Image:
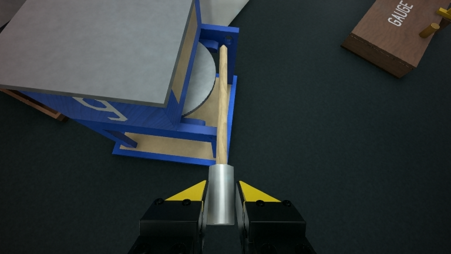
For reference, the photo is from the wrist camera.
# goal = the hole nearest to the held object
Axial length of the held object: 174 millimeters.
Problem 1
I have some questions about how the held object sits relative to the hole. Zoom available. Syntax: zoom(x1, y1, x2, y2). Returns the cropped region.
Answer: zoom(170, 0, 270, 100)
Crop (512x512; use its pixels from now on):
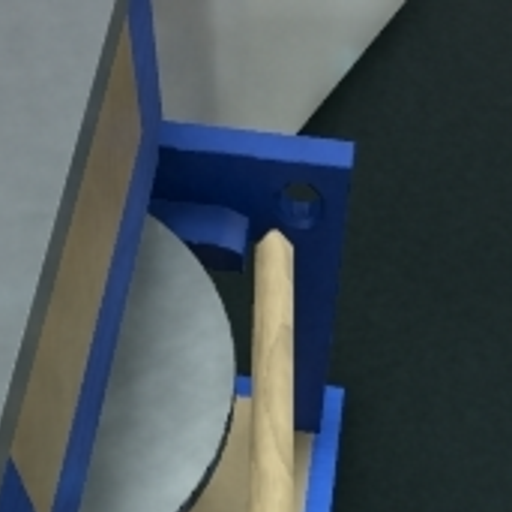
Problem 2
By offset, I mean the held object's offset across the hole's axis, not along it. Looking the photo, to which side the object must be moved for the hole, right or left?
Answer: Right
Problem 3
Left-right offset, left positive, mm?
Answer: 4.3 mm
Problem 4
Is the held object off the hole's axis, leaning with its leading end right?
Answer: No
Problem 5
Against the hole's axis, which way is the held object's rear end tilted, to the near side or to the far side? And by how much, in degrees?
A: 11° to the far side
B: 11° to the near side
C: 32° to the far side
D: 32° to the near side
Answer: B
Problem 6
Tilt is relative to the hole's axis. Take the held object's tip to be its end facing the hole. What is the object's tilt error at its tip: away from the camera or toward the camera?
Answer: The tip is off by 11° away from the camera.
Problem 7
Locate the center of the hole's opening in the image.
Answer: (299,205)
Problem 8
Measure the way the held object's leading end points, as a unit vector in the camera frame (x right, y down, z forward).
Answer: [0.01, -0.86, 0.51]
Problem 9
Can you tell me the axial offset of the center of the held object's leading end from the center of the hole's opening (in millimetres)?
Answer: 12.2 mm
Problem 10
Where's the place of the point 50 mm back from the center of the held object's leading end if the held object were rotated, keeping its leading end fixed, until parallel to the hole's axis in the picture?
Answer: (245,430)
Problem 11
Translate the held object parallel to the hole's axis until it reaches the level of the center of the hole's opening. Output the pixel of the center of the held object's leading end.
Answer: (281,194)
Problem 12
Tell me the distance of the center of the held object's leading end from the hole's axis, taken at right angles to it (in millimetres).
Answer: 4.8 mm
